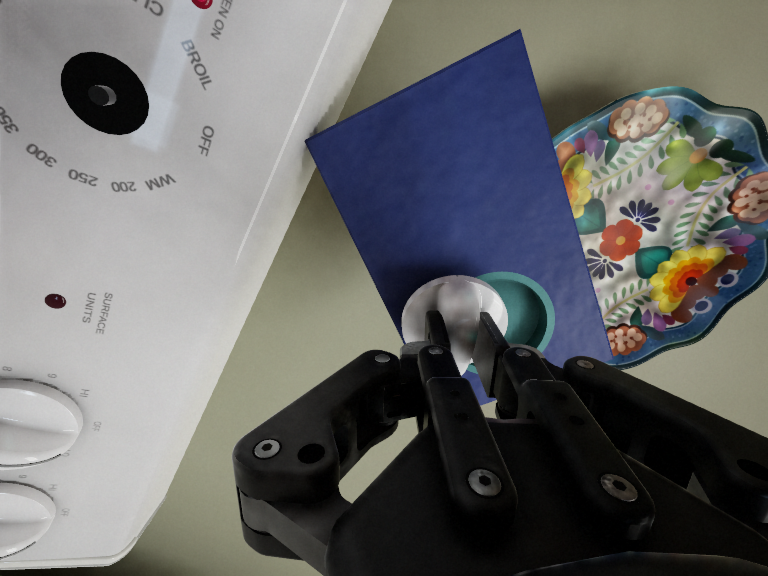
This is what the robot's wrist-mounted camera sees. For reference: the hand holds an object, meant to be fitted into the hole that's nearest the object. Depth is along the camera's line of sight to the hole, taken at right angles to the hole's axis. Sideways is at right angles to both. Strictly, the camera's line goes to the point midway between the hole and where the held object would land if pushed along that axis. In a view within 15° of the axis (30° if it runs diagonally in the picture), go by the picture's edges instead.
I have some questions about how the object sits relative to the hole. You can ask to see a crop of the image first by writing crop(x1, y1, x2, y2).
crop(320, 160, 610, 450)
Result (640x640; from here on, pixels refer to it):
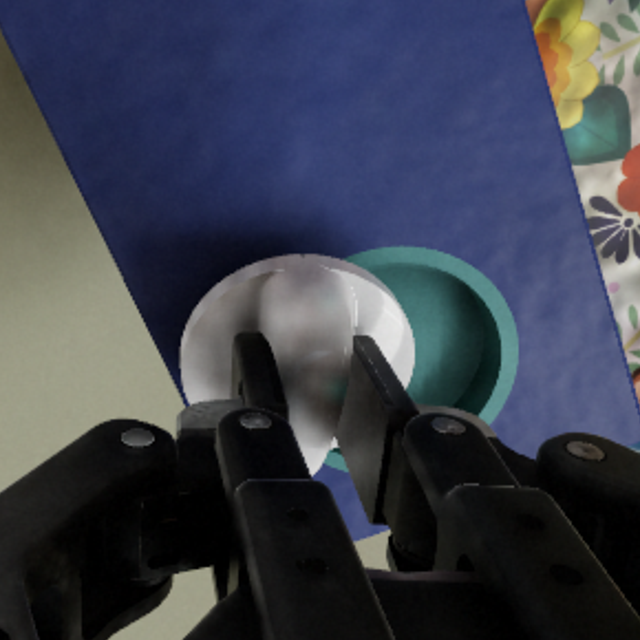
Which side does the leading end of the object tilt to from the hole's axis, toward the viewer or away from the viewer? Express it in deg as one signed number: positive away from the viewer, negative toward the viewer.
-9
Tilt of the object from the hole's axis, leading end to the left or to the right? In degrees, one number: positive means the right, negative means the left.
5
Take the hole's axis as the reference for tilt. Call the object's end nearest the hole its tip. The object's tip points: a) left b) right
b
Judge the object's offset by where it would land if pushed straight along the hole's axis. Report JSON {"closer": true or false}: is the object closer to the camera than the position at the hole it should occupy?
{"closer": true}
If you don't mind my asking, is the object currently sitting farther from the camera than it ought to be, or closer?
closer
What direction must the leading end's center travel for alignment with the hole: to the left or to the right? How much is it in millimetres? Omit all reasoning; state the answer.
18 mm right
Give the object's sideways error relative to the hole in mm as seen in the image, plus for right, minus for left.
-18 mm
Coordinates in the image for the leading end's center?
(293, 353)
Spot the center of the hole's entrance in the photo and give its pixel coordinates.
(389, 366)
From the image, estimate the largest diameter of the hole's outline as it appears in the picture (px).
225
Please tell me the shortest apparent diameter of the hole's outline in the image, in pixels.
194
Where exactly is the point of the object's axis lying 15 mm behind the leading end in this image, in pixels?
(304, 395)
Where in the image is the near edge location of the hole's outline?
(345, 275)
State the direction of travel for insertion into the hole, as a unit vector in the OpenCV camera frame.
[0.02, -0.33, 0.94]
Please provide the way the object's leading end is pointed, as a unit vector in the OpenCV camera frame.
[0.01, -0.50, 0.87]
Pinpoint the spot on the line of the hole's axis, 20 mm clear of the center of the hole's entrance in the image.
(415, 407)
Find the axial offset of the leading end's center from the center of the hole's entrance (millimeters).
9
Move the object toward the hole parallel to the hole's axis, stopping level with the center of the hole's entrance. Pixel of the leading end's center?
(286, 337)
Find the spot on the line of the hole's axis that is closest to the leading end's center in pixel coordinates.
(400, 384)
